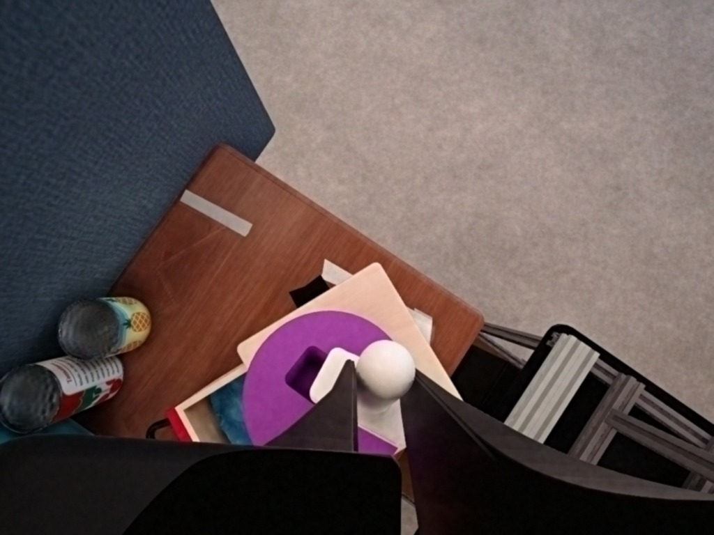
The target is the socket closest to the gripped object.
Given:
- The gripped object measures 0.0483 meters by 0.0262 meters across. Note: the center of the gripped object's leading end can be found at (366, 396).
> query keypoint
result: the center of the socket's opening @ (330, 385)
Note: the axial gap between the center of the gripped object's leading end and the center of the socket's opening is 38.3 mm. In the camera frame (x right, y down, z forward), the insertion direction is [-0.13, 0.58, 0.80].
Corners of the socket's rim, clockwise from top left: (311, 343), (379, 390), (353, 434), (281, 380)
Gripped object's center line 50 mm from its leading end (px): (388, 365)
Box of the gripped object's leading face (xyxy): [306, 348, 423, 452]
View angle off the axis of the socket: 16 deg
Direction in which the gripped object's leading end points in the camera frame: [-0.12, 0.54, 0.83]
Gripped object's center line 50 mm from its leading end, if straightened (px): (389, 358)
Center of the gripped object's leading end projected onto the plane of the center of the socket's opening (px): (355, 414)

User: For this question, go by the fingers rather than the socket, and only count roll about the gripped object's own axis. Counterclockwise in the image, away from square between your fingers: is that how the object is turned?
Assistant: No

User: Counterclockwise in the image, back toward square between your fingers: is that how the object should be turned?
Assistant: Yes

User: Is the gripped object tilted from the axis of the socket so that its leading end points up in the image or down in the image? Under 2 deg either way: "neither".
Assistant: Up

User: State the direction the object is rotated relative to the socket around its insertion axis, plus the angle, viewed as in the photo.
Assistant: counterclockwise, 8°

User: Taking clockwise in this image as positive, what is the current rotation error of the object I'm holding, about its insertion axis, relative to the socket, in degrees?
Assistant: -8°

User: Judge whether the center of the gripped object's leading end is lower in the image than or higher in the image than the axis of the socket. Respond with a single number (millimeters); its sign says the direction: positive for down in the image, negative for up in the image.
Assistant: +15.0

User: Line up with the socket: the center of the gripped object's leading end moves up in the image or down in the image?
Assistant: Up
